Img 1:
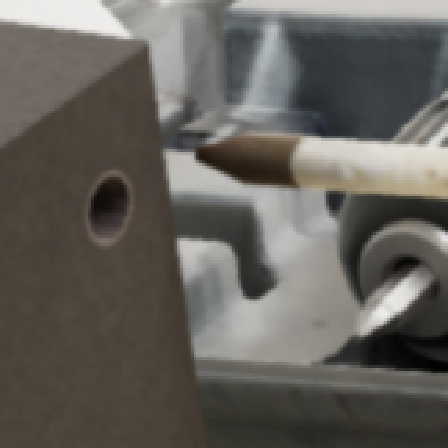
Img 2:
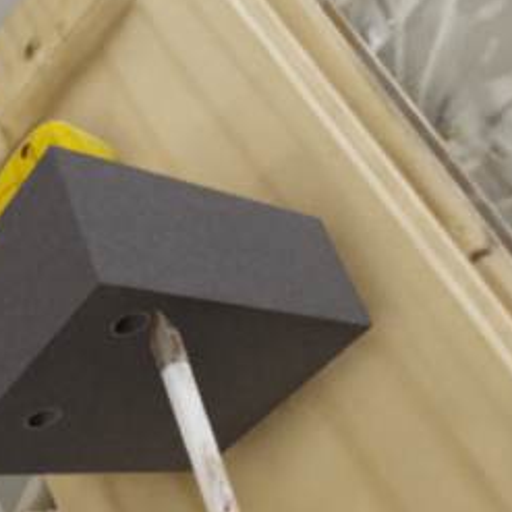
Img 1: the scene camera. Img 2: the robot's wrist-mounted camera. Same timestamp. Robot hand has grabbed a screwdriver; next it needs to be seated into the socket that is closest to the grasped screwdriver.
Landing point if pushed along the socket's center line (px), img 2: x=148, y=292
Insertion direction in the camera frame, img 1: [-0.83, -0.14, 0.54]
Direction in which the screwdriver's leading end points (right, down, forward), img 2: [-0.36, -0.80, 0.47]
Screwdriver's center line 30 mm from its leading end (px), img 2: x=206, y=451
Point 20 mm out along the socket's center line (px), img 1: x=277, y=234
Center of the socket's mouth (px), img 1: x=109, y=207
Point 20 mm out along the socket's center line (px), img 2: x=162, y=412
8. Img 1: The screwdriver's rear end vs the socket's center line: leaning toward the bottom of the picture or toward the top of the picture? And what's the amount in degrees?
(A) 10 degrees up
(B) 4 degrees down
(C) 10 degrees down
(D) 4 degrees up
D
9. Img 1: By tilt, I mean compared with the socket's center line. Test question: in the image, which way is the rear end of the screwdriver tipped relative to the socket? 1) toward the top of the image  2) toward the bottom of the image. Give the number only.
1
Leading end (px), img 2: x=155, y=313
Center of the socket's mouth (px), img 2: x=130, y=323
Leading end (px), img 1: x=198, y=154
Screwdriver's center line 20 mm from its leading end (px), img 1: x=370, y=164
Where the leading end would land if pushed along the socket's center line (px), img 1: x=159, y=148
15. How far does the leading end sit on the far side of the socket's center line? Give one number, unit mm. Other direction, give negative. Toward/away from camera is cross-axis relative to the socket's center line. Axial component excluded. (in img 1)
7.3
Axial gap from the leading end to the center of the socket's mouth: 4.7 mm
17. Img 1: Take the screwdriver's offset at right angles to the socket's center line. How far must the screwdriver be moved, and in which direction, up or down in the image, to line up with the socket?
6.6 mm down
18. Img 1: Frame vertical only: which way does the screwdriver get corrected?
Toward the bottom
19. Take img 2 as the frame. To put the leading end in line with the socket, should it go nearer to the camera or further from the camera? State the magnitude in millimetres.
Further, 8.4 mm
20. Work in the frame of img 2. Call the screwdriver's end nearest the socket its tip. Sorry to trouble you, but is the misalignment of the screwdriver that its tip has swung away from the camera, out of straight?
Yes
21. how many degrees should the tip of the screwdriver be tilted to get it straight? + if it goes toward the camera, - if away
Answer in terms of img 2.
+4°
